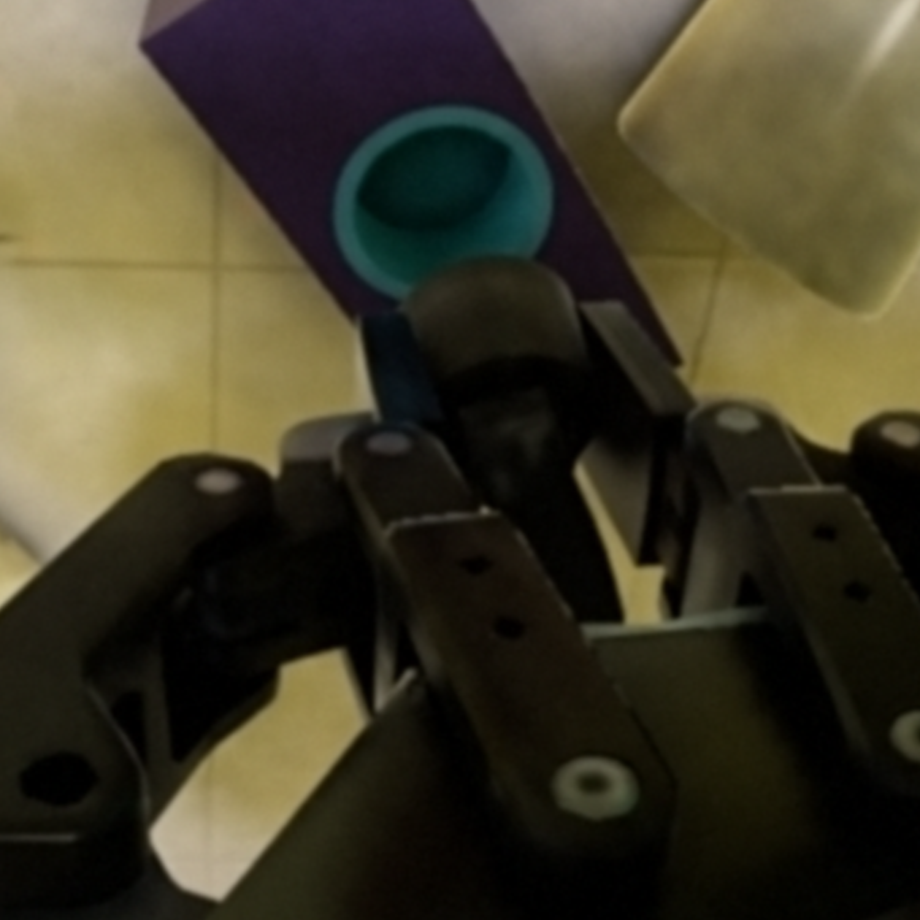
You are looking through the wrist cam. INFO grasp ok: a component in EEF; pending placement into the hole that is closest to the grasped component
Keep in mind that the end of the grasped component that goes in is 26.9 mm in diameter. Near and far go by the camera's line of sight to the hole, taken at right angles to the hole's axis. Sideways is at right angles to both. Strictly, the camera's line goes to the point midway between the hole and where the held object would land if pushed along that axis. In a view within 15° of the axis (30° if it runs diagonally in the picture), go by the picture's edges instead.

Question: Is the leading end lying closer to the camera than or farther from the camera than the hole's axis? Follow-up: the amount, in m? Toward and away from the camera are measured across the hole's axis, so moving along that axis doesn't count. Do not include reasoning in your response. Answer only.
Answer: 0.0050 m farther
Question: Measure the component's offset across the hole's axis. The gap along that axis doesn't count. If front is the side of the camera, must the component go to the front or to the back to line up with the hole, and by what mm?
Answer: To the front, 5.0 mm.
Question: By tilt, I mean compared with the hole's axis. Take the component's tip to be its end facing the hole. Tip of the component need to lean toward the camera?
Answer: No
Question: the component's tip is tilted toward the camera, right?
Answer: yes
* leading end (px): (482, 325)
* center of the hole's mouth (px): (444, 209)
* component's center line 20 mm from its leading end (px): (508, 423)
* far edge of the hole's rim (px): (468, 285)
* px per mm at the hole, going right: 6.2
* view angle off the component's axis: 42°
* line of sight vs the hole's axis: 28°
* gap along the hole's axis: 0.0281 m
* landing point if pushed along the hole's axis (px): (453, 235)
